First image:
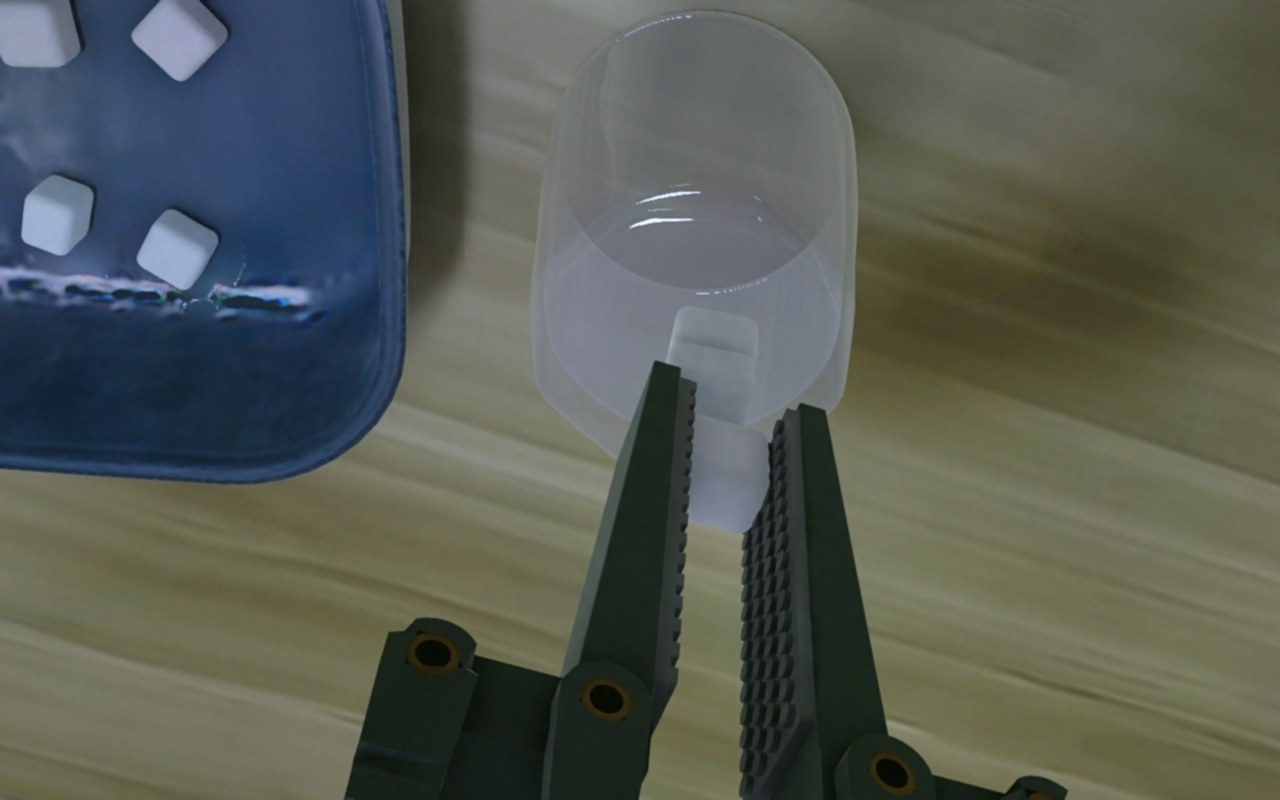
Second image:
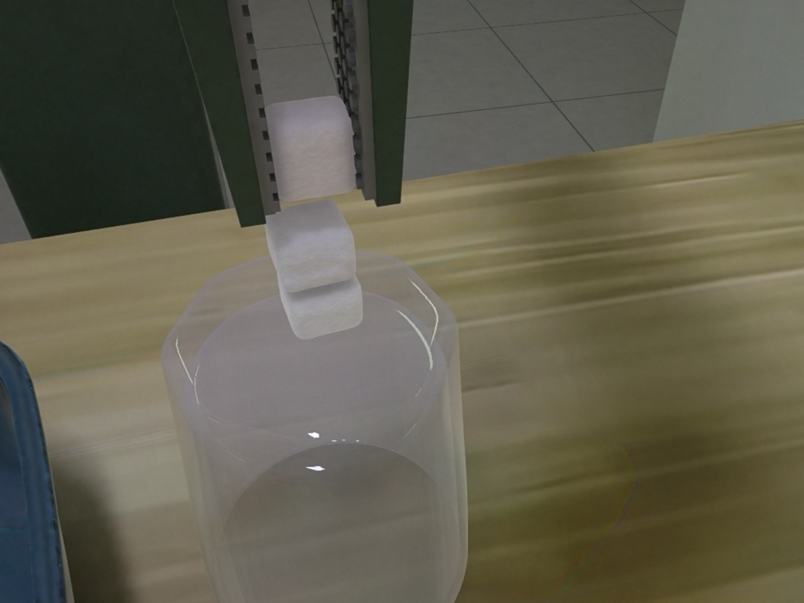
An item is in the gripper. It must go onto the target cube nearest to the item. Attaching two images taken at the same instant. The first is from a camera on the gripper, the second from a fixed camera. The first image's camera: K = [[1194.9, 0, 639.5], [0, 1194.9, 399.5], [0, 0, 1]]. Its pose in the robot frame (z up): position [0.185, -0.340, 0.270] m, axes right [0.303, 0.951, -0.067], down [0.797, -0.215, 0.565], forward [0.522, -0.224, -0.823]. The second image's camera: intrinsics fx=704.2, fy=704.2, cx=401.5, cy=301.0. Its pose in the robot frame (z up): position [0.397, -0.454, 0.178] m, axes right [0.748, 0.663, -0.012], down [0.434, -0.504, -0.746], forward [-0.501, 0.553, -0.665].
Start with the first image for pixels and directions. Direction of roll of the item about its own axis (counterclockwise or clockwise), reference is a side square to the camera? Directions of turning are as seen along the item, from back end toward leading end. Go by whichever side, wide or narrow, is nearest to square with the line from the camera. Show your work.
Across its leading end, its midline runs from (674, 431) to (758, 455)
Square to the camera, that would run from (672, 441) to (761, 445)
So it's rolled about 17° clockwise
Answer: clockwise
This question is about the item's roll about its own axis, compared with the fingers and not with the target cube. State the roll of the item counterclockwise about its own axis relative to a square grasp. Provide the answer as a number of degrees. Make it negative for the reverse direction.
1
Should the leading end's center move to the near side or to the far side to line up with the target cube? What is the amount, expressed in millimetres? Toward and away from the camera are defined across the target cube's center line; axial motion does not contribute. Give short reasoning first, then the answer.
The first image: leading end at (716, 443), target cube at (703, 417)
The second image: leading end at (314, 185), target cube at (307, 219)
Let g be the gap along the axis, d the offset away from the first image's camera, and s the offset to the right in the first image
s ≈ 2.4 mm
In the first image it looks 4.4 mm out along the axis: 0.58 g + 0.82 d - 0.01 s = 4.4
In the second image it looks 6.7 mm out along the axis: 0.82 g - 0.53 d + 0.21 s = 6.7
Solving: g = 7.6 mm, d = 0.0 mm
Answer: 0.0 mm
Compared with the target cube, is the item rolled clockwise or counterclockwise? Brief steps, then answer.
Across its leading end, its midline runs from (674, 431) to (758, 455)
Matched to the target cube, that would run from (673, 434) to (760, 452)
So it's rolled about 5° clockwise
Answer: clockwise
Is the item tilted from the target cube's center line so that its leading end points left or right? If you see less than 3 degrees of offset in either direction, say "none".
none
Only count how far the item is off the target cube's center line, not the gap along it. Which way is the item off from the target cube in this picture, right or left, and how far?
Right, 2.4 mm
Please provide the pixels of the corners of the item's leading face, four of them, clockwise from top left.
(684, 404), (770, 428), (747, 480), (663, 457)
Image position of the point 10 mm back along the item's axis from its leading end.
(715, 479)
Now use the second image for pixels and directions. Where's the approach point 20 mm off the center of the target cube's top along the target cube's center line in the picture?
(296, 131)
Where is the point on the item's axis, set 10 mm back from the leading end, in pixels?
(309, 140)
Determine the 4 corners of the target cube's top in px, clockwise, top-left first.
(263, 207), (332, 193), (352, 232), (279, 248)
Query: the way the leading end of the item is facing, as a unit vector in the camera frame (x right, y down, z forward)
[0.01, 0.74, 0.67]
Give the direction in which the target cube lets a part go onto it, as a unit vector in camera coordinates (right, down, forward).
[0.01, 0.75, 0.67]
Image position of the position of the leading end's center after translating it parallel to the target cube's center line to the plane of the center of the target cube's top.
(317, 216)
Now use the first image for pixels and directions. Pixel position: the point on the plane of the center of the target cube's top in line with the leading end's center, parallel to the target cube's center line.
(717, 418)
